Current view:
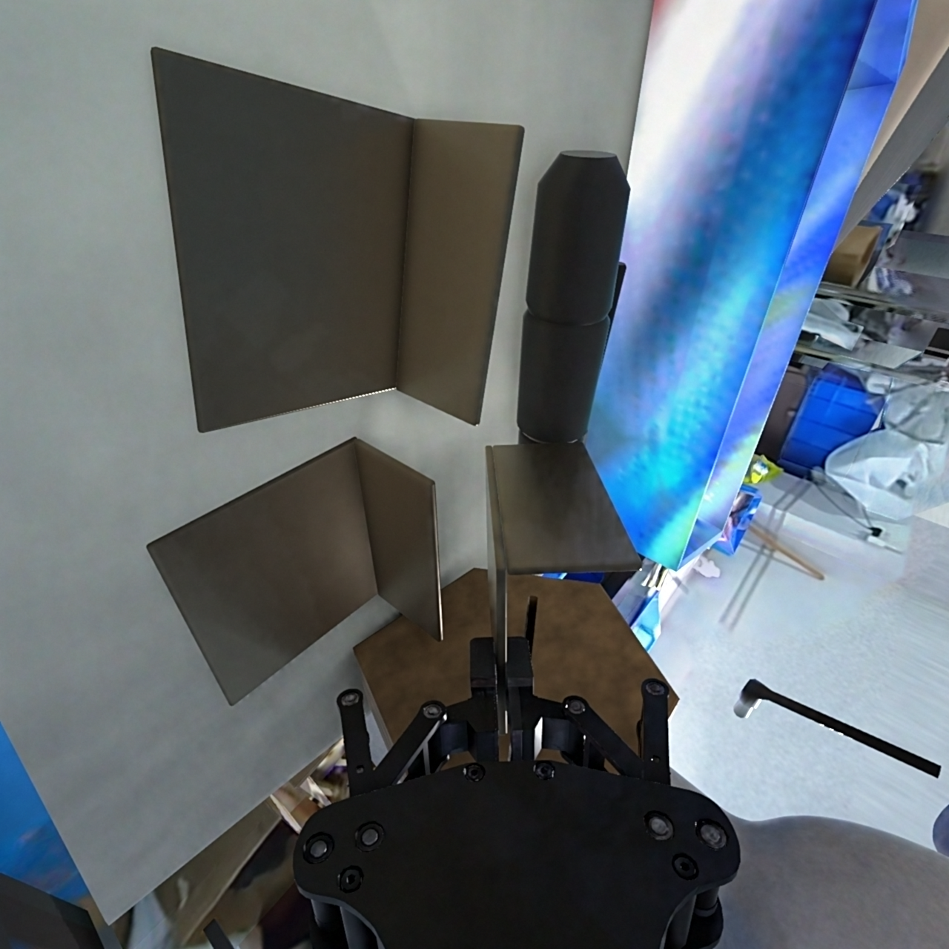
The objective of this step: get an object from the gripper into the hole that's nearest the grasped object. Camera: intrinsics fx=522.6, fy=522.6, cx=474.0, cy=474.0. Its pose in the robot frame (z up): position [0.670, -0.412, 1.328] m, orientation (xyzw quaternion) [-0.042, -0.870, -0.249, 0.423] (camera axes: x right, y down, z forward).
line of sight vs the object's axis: 44 degrees
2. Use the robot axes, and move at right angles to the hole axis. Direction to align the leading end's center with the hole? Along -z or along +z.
+z
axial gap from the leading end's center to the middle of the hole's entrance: 17 mm
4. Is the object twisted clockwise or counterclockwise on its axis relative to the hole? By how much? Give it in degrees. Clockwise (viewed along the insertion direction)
counterclockwise, 12 degrees
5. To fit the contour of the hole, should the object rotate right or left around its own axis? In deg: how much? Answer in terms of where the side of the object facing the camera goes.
left, 12 degrees
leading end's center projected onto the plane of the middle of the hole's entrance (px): (495, 668)
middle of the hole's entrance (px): (524, 673)
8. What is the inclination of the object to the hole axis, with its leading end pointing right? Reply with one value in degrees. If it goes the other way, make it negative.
+2
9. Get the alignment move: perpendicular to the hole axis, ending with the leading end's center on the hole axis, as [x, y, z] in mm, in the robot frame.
[-5.6, -1.4, 10.7]
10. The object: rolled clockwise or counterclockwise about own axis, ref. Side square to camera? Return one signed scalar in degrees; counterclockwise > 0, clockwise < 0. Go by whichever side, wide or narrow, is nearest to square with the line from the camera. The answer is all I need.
+3
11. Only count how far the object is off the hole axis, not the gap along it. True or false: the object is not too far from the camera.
False
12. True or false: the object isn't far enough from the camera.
False
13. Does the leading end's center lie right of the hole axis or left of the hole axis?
left
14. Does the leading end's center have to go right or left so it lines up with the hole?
right
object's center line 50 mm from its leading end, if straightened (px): (496, 560)
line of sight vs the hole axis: 31 degrees
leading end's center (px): (495, 645)
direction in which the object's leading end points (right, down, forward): [0.03, 0.88, 0.47]
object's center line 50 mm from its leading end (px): (494, 542)
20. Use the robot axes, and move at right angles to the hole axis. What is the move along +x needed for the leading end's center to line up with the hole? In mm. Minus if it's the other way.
-6
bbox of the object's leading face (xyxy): [487, 582, 506, 734]
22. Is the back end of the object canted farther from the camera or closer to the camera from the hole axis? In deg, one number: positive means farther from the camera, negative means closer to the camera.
+11
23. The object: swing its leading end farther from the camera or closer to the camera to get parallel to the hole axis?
farther
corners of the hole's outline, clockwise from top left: (528, 595), (538, 596), (518, 779), (505, 776)
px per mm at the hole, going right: 2.4
